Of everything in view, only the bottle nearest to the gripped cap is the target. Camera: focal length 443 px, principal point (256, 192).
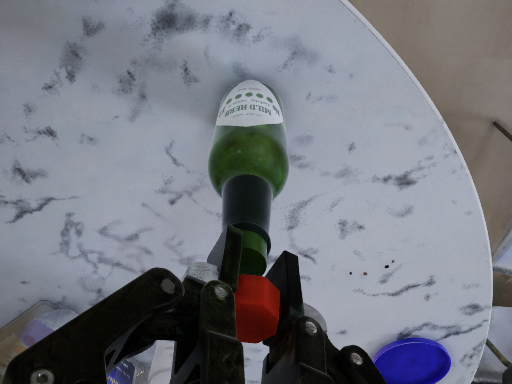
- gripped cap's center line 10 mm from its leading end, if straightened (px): (249, 315)

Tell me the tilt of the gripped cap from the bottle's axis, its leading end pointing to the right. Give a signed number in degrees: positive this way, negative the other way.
1
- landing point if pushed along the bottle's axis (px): (250, 269)

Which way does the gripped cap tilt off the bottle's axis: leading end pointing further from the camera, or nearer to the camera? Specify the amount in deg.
0°

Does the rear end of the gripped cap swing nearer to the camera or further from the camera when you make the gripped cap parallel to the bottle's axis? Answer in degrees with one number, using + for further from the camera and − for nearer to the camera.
0

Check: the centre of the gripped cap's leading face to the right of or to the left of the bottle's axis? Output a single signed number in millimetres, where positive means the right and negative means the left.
3

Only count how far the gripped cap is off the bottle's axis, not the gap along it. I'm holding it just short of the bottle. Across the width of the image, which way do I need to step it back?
To the left.
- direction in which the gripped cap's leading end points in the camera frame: [0.03, -0.53, 0.84]

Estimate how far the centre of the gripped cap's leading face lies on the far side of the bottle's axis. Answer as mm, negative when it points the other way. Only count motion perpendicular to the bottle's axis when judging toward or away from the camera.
2
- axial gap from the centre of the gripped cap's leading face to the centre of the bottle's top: 16 mm
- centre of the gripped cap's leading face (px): (249, 296)
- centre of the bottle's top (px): (243, 265)
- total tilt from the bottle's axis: 1°
